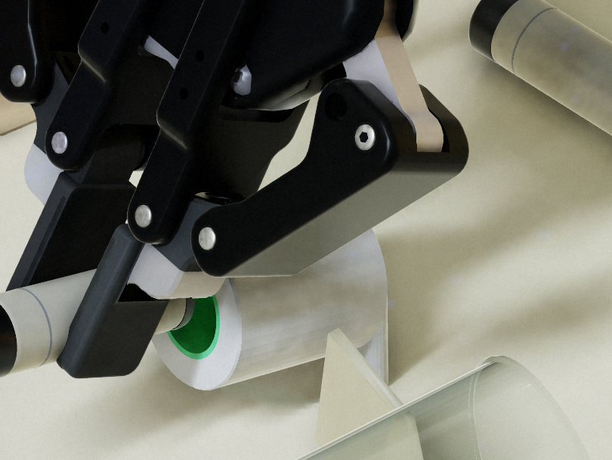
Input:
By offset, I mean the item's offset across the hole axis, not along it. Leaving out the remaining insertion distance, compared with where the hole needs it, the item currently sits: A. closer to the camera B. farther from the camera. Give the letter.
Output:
A
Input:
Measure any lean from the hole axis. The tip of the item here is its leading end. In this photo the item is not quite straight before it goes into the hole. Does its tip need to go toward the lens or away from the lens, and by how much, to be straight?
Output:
Toward the lens, 4°
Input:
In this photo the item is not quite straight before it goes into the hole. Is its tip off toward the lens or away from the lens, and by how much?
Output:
Away from the lens, 4°
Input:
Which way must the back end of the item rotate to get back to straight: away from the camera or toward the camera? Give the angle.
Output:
Away from the camera, 4°
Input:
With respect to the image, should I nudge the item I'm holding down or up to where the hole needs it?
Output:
down
